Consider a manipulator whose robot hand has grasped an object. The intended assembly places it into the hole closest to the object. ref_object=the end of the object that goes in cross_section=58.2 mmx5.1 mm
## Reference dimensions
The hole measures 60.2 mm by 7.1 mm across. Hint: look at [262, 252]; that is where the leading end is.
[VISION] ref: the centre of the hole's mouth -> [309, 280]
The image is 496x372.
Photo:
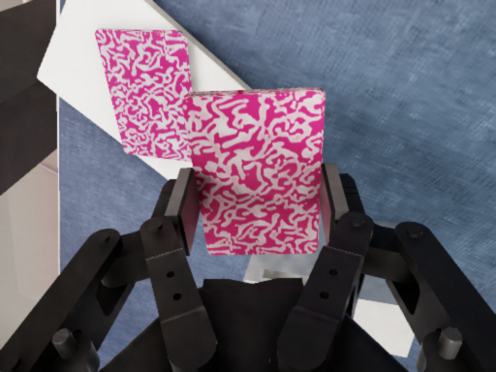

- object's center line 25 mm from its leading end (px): [260, 215]
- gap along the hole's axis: 43.7 mm
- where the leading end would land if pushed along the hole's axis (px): [265, 303]
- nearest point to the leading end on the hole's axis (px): [312, 230]
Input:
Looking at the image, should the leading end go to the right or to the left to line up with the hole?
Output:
right
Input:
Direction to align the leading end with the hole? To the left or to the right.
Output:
right
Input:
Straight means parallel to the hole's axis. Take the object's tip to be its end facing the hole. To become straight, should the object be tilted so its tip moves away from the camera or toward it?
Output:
It should be tilted so its tip moves away from the camera.
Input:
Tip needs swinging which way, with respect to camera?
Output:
Away from the camera.
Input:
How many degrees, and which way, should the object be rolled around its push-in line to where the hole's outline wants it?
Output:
12° clockwise.
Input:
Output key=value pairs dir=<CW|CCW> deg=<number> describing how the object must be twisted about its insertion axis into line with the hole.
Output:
dir=CW deg=12
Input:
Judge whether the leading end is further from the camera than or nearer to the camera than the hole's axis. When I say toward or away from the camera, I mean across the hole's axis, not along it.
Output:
nearer
